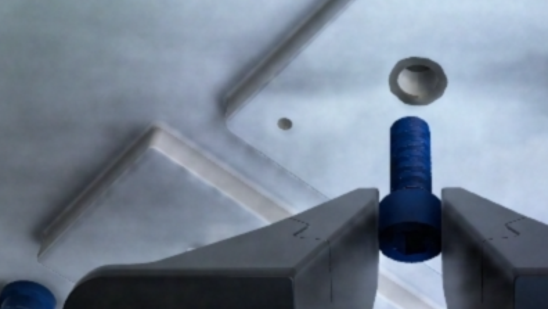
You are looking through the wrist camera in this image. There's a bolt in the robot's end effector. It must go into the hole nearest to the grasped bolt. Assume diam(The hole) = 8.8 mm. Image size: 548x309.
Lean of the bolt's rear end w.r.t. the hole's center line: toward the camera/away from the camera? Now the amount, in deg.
away, 9°
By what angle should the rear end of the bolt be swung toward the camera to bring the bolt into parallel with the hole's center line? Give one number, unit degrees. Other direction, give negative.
+9
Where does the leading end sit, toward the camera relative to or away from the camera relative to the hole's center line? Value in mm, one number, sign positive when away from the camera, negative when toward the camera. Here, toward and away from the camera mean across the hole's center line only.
+0.4
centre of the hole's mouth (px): (417, 81)
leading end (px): (410, 130)
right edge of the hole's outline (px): (438, 81)
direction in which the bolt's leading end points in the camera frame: [0.01, -0.68, 0.73]
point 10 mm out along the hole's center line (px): (418, 109)
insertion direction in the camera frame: [0.01, -0.56, 0.83]
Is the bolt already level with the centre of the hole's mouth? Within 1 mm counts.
no
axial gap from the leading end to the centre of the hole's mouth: 16.6 mm
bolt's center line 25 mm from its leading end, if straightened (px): (409, 213)
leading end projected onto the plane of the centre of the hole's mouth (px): (410, 83)
